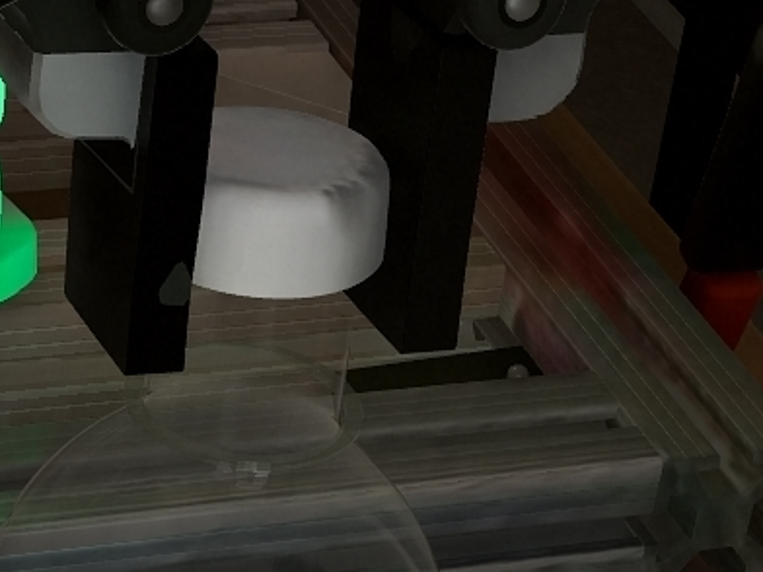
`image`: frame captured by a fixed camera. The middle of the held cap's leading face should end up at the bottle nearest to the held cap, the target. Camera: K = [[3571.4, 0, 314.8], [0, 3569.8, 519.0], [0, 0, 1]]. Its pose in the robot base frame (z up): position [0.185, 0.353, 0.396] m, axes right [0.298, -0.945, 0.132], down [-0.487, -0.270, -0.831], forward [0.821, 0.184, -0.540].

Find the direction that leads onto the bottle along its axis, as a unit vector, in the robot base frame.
[0.00, 0.00, -1.00]
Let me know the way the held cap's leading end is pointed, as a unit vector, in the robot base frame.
[-0.06, -0.05, -1.00]
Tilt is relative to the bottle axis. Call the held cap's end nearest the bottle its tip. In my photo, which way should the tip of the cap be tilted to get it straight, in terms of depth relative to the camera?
Away from the camera
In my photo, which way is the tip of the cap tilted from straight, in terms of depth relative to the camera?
Toward the camera
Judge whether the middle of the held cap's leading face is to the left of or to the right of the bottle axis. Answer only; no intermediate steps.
left
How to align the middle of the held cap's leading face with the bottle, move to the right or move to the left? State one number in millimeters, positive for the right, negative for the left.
+0.9
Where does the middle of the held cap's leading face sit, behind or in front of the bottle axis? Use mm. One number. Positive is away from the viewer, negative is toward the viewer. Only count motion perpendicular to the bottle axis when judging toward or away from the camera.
+1.7
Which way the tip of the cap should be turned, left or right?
It should be turned to the left.
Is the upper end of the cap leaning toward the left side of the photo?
Yes
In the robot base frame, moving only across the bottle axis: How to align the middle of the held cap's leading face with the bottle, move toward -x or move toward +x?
-x
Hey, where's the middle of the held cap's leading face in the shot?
(258,244)
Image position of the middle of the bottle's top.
(254,325)
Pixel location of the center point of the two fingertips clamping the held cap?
(252,324)
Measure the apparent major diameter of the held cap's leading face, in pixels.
251
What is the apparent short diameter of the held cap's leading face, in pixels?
105
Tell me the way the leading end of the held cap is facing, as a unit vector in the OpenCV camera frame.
[-0.10, 0.87, 0.49]
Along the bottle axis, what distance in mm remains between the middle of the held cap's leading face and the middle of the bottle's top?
9.4 mm
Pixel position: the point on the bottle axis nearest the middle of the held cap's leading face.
(264,253)
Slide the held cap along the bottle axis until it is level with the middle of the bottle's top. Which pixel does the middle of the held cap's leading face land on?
(247,316)
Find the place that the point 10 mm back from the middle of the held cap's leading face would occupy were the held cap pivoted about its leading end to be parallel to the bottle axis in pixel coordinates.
(269,166)
